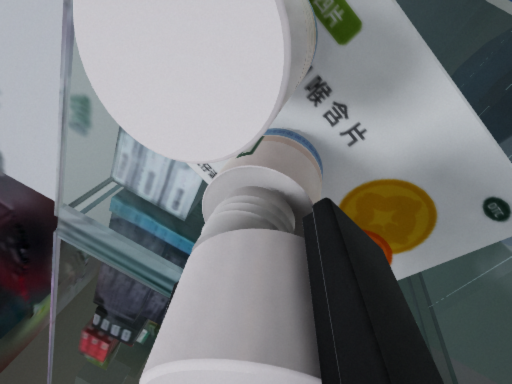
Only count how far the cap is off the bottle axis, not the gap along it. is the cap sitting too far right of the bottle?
yes
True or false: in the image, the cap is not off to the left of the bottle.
True
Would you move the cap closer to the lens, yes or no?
No
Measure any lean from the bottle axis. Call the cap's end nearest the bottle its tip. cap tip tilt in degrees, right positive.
-9
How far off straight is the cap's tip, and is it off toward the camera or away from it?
4°, toward the camera
